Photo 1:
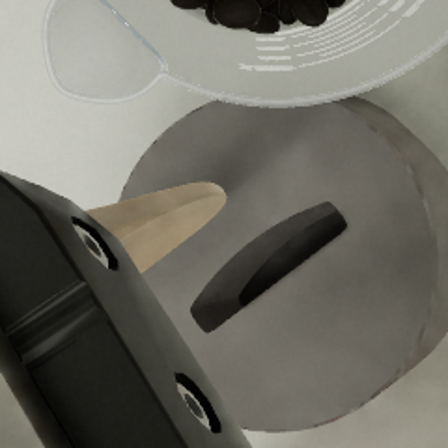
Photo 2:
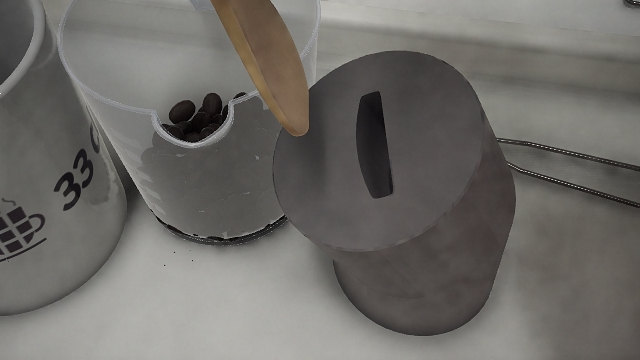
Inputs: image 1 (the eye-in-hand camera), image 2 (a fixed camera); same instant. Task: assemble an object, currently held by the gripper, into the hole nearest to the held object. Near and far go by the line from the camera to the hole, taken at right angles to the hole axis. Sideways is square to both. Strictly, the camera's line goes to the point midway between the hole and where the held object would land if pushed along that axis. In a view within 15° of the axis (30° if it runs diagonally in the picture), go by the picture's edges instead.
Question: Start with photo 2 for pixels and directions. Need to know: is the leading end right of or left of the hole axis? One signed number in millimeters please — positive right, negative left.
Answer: -9
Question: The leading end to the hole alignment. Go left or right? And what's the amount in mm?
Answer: right, 9 mm
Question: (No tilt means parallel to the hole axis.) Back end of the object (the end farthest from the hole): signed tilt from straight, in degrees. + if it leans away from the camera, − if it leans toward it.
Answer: 4.7°
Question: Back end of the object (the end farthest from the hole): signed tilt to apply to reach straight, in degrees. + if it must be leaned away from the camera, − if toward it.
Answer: -4.7°
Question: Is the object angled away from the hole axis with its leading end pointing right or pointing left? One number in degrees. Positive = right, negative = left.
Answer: -5.4
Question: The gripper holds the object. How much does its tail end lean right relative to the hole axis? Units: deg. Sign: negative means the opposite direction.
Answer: 5.4
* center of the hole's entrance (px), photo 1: (261, 263)
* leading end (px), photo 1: (169, 243)
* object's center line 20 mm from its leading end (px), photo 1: (133, 244)
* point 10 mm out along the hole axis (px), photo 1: (244, 266)
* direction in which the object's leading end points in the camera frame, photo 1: [0.30, -0.05, 0.95]
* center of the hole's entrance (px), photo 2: (371, 144)
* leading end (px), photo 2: (305, 112)
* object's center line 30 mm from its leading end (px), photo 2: (254, 32)
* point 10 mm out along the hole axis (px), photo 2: (358, 127)
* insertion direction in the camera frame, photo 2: [0.41, 0.42, 0.81]
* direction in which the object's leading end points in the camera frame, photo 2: [0.37, 0.53, 0.76]
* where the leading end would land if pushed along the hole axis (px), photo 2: (346, 160)
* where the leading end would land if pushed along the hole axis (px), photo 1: (225, 238)
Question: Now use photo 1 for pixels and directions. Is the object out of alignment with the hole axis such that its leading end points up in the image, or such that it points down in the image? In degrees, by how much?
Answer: down, 0.9 degrees
